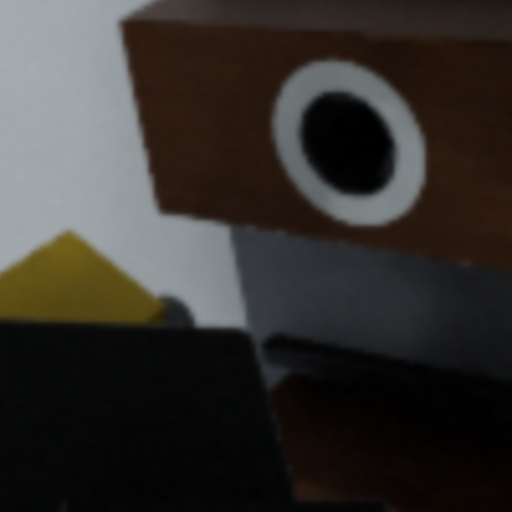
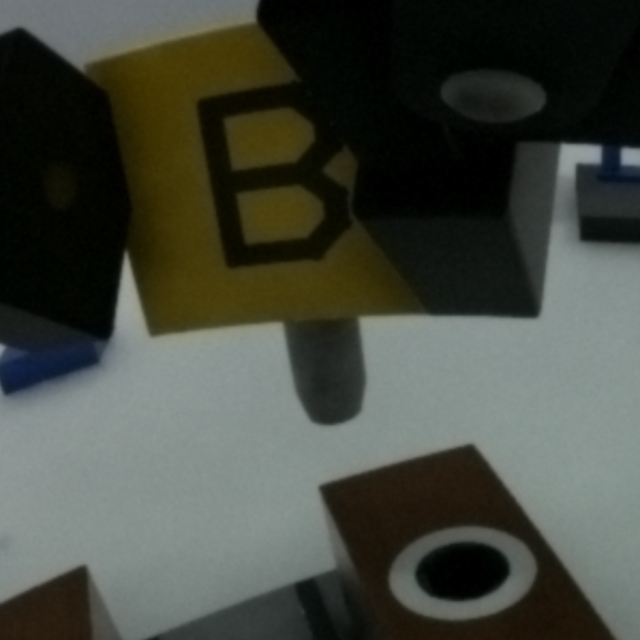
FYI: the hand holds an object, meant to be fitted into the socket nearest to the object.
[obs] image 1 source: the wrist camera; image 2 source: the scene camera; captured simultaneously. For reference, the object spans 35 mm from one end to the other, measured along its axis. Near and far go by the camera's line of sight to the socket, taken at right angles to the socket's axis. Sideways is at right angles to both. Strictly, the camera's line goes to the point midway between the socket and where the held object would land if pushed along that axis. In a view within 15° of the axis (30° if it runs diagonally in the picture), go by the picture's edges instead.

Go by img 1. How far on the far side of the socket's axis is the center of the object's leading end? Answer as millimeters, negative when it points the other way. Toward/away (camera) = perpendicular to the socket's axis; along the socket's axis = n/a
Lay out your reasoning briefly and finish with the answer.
Img 1: leading end at [176, 319], socket at [347, 144]
Img 2: leading end at [335, 414], socket at [462, 570]
Let g be the gap along the axis, d the offset away from img 1's camera, and s the offset downward in img 1
s ≈ 2.7 mm
In img 1 it looks 18.3 mm out along the axis: 0.65 g + 0.76 d - 0.01 s = 18.3
In img 2 it looks -9.6 mm across the axis (right is positive): -0.8 d - 0.6 s = -9.6
Solving: g = 16.5 mm, d = 10.0 mm
Answer: 10.0

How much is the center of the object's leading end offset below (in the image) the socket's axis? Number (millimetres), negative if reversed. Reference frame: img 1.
2.7
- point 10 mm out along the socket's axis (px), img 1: [275, 198]
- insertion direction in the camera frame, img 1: [0.62, -0.49, 0.61]
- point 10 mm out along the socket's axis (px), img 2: [455, 484]
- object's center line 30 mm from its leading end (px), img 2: [287, 76]
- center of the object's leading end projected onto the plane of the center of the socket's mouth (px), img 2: [363, 558]
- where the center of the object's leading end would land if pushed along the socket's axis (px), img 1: [295, 226]
